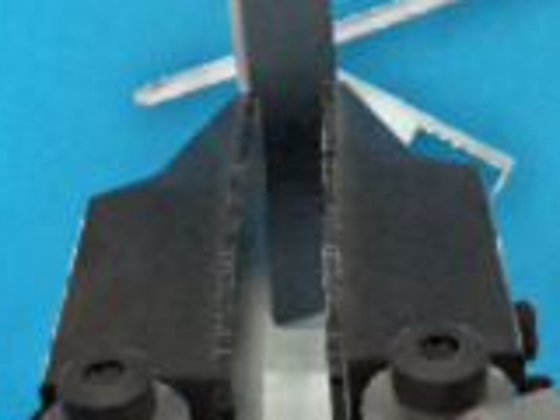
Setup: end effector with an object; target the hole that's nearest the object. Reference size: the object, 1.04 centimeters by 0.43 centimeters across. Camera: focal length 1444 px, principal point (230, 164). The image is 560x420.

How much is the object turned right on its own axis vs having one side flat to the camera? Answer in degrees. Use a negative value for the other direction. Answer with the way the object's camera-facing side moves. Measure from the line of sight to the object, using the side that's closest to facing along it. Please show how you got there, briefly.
Across its leading end, its midline runs from (267, 320) to (351, 296)
Square to the camera, that would run from (264, 312) to (355, 304)
So it's rolled about 20° right
Final answer: 20
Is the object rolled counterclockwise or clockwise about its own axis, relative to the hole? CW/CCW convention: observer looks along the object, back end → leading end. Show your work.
Across its leading end, its midline runs from (267, 320) to (351, 296)
Matched to the hole, that would run from (264, 310) to (355, 306)
So it's rolled about 26° counterclockwise
Final answer: Counterclockwise
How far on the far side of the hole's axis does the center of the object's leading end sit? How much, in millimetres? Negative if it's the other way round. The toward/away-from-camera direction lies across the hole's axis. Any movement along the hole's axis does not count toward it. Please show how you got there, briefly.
Leading end at (309, 308), hole at (288, 349)
Gap along the axis ≈ 2.4 mm
Pushed straight in, it lands at (310, 326)
Its miss has a component of 22.9 px farther from the camera
Scale that way ≈ 4.71 px/mm
Offset = 22.9 / 4.71 = 4.9 mm
Final answer: 4.9
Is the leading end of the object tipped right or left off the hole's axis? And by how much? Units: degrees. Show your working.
Leading end at (309, 308)
30 mm back along its center line: (284, 64)
If it were straight, that would be at (301, 62)
The difference has a component of 16.7 px left
At about 9.53 px/mm, that's 16.7 / 9.53 = 1.8 mm
Its back end leans asin(1.8 / 30) = 3° that way, so its leading end points right
Final answer: Right, 3°
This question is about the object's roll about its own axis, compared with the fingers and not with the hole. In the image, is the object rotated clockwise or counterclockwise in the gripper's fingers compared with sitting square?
counterclockwise
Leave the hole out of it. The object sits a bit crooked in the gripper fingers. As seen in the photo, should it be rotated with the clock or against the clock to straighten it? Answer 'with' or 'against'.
with
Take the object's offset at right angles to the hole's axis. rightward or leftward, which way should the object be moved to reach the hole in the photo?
leftward
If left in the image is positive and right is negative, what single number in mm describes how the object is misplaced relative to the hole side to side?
-2.6 mm
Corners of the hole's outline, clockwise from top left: (225, 327), (357, 329), (354, 373), (216, 371)
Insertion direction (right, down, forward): [0.05, 0.91, 0.42]
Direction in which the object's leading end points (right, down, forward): [0.11, 0.90, 0.43]
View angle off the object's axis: 59°
